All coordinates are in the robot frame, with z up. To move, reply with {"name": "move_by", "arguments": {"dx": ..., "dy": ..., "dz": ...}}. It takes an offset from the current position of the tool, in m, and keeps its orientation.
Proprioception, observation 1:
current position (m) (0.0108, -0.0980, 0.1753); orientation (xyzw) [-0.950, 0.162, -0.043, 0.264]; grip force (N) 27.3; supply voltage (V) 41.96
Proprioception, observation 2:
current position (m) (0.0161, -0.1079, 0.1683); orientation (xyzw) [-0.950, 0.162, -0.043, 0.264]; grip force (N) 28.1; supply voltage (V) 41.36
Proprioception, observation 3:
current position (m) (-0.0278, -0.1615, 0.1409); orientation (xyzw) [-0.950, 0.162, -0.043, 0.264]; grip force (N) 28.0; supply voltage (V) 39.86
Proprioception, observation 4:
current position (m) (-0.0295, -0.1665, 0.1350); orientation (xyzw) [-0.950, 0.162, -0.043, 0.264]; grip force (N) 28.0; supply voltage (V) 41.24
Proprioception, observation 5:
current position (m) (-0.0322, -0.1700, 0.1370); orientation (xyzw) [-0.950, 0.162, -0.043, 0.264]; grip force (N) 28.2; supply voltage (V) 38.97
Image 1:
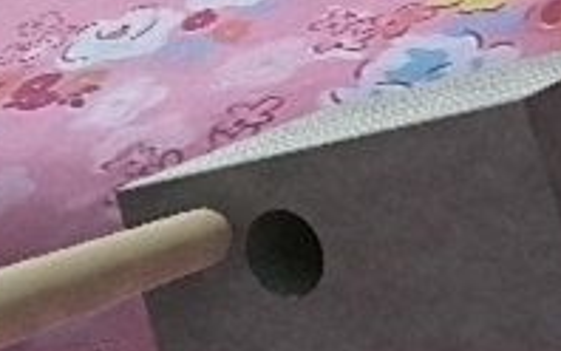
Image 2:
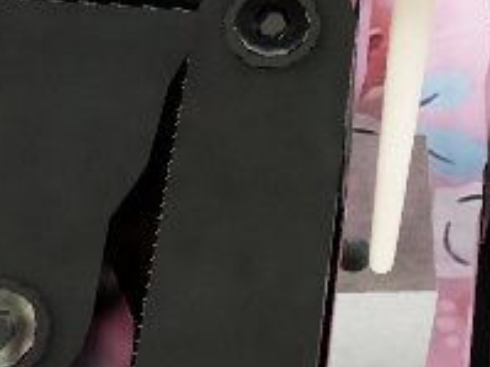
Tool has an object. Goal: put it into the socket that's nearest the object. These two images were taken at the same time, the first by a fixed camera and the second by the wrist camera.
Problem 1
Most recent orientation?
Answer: [-0.950, 0.162, -0.043, 0.264]

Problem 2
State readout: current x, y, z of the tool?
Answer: (-0.0322, -0.1700, 0.1370)

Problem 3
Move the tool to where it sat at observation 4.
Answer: {"name": "move_by", "arguments": {"dx": 0.0027, "dy": 0.0035, "dz": -0.0020}}

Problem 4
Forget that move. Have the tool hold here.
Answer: {"name": "move_by", "arguments": {"dx": 0.0000, "dy": 0.0000, "dz": 0.0000}}
